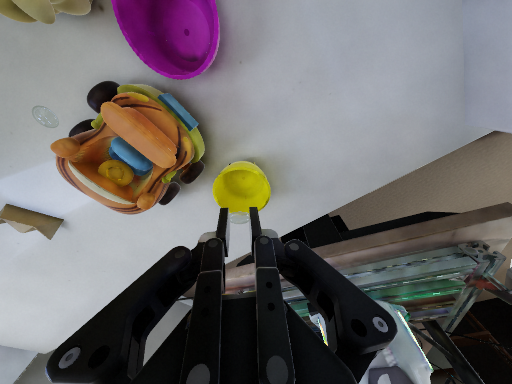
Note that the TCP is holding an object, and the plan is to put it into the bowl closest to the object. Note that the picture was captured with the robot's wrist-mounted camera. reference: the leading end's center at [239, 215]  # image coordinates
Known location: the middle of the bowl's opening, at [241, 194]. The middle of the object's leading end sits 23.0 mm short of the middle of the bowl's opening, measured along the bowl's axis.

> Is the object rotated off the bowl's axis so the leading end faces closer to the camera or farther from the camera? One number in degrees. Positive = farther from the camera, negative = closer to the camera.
-25
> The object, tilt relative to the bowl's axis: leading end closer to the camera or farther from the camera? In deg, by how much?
closer, 25°
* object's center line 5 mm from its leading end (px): [239, 220]
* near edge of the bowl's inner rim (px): [244, 170]
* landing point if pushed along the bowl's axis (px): [241, 200]
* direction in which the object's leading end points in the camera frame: [-0.06, -0.87, 0.50]
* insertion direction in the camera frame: [0.00, -0.56, 0.83]
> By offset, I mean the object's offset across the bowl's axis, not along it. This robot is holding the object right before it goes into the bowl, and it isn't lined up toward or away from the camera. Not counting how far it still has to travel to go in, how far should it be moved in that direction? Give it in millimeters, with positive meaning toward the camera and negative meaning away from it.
+7.5 mm
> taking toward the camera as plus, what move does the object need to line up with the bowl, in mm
+7.5 mm
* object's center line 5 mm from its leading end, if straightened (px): [239, 218]
